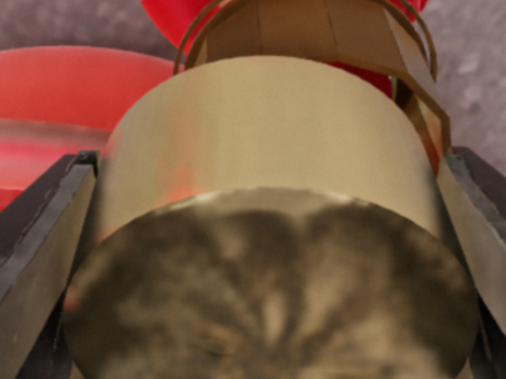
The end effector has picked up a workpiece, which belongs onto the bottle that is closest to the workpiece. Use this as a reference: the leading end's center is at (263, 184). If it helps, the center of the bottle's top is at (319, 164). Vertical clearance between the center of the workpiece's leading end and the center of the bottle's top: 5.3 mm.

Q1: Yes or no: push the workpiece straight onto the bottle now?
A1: No. Move the workpiece 8.8 mm right and 2.6 mm to the far side. Then slide it straight on.
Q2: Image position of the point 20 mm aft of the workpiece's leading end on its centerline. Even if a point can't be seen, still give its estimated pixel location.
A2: (268, 320)
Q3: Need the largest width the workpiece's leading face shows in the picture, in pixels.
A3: 325 px
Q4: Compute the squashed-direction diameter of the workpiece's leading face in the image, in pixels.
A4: 238 px
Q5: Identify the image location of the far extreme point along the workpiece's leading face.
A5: (278, 291)
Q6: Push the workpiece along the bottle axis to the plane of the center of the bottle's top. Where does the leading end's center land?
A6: (261, 157)
